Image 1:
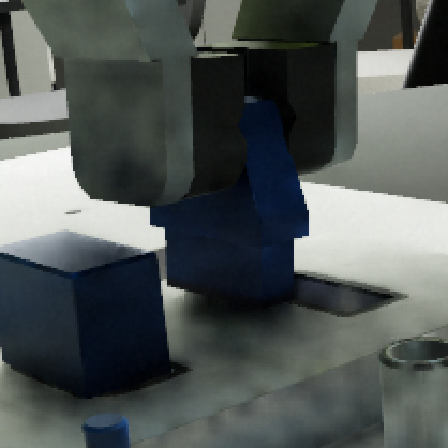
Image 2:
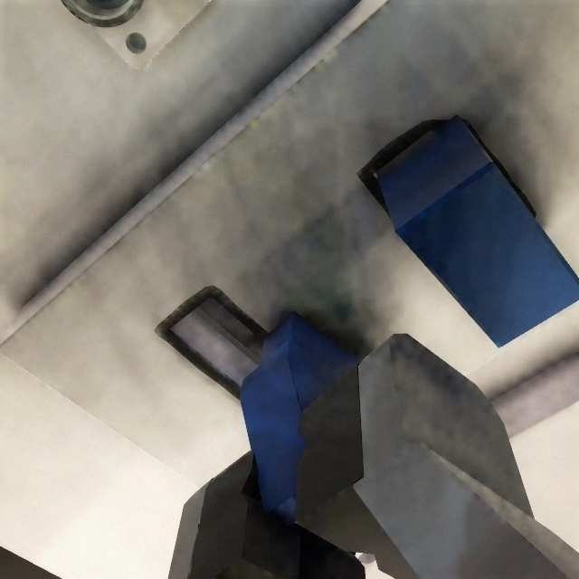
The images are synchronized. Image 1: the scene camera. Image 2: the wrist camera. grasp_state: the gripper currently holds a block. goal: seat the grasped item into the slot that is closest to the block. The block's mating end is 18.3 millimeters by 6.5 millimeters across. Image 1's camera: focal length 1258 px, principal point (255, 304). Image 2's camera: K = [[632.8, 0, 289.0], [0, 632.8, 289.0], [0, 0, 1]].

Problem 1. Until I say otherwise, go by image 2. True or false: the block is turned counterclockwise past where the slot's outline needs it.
True
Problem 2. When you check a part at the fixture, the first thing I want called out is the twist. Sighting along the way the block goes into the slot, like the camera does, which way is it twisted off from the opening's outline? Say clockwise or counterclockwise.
counterclockwise
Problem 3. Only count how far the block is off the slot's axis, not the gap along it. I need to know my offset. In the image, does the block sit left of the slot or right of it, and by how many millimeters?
Right of it, 12.5 mm
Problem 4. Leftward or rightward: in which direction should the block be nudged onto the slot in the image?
Leftward
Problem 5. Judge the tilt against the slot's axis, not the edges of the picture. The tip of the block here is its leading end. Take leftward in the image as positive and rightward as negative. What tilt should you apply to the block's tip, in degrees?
5°
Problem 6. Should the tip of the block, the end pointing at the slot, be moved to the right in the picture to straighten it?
No
